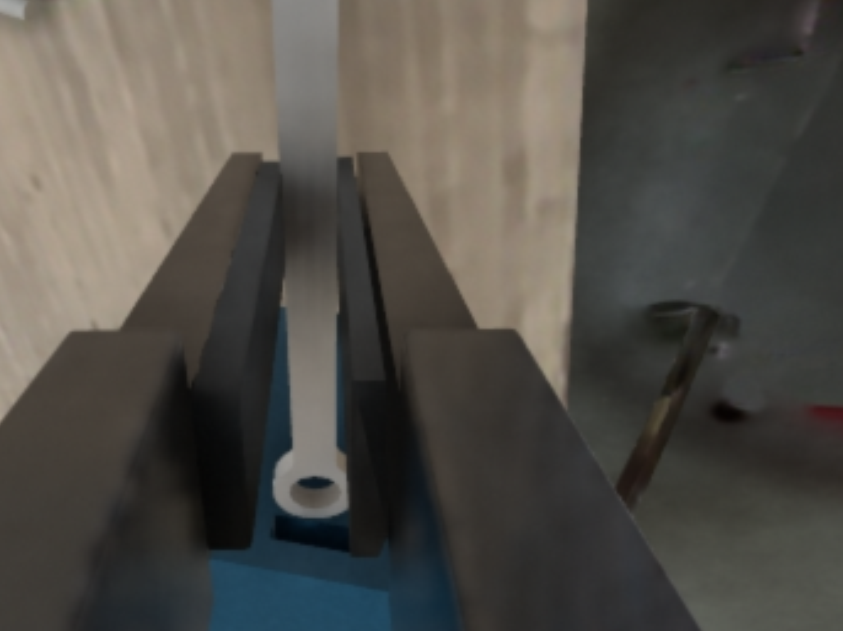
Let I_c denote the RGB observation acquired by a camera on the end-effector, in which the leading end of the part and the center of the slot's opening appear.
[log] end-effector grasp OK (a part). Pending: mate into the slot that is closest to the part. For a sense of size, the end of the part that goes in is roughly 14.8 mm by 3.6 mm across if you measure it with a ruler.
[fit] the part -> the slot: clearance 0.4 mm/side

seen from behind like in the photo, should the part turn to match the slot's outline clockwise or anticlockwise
clockwise
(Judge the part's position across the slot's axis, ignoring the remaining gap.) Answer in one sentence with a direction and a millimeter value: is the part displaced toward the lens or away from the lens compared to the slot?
It is displaced 2.8 mm away from the lens.
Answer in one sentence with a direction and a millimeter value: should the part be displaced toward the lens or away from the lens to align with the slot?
It should be displaced 2.8 mm toward the lens.
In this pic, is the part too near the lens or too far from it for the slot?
Too far
